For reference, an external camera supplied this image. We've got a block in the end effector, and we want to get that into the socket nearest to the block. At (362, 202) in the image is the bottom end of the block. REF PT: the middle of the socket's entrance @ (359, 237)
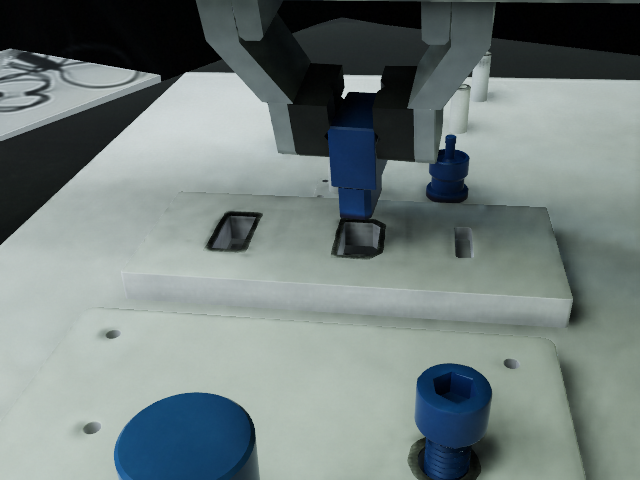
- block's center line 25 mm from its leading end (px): (358, 116)
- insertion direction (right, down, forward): [0.03, 0.87, 0.50]
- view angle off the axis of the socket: 60°
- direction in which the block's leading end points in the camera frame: [0.07, 0.81, 0.59]
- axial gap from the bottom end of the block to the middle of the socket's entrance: 14 mm
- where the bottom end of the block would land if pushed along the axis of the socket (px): (361, 247)
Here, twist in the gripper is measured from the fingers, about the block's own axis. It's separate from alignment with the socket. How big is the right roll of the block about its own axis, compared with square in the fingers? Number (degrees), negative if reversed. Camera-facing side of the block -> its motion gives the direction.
-1
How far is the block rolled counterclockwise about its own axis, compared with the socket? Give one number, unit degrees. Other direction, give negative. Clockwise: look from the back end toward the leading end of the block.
-7
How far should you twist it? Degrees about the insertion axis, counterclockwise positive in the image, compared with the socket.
+7
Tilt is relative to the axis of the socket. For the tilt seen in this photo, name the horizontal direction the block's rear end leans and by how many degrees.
Left, 2°
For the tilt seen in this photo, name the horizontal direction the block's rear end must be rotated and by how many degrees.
Right, 2°
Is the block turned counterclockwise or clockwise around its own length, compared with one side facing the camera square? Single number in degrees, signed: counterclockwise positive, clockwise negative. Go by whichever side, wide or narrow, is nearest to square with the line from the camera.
-14
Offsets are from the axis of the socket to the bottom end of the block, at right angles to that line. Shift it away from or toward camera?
Away
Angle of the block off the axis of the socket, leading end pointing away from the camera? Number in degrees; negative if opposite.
6
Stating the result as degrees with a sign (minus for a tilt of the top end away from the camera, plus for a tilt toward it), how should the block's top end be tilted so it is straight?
-6°
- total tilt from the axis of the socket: 7°
